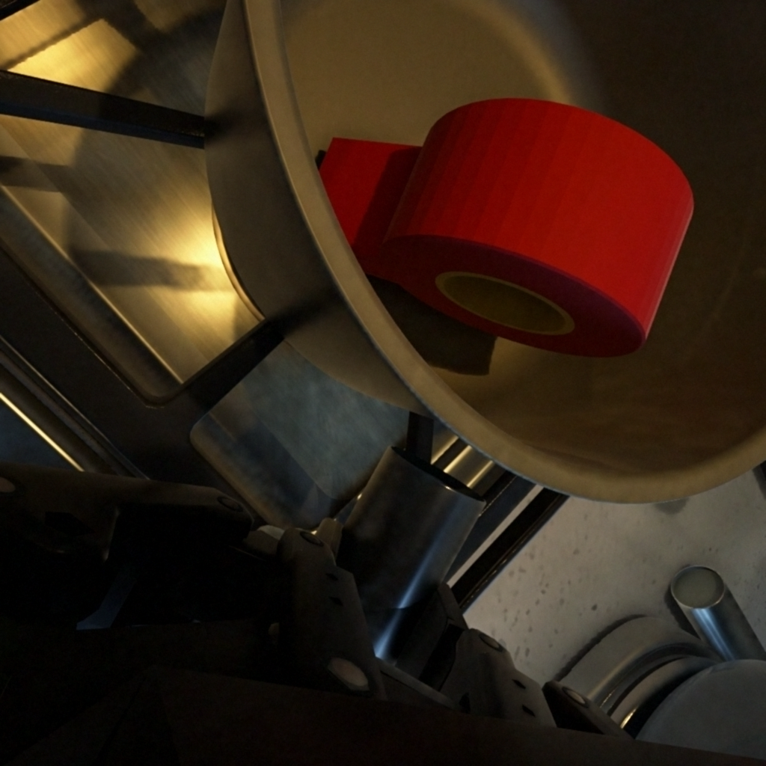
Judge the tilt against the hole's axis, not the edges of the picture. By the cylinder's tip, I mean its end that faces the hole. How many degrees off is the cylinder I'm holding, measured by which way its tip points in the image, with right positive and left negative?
7.8°
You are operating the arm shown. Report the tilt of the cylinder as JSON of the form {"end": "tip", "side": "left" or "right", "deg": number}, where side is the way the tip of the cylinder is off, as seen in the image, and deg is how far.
{"end": "tip", "side": "right", "deg": 7.8}
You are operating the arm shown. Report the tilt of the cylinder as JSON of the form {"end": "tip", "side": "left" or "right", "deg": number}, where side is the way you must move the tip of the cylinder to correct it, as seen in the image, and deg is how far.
{"end": "tip", "side": "left", "deg": 7.8}
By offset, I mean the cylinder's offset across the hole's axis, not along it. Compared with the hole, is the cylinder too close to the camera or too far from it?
Too far
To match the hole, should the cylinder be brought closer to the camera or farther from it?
Closer
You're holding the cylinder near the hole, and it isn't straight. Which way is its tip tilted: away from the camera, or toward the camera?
toward
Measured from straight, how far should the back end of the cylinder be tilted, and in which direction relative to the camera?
3.5°, toward the camera
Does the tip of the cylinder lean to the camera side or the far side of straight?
It leans to the camera side, by 3.5°.
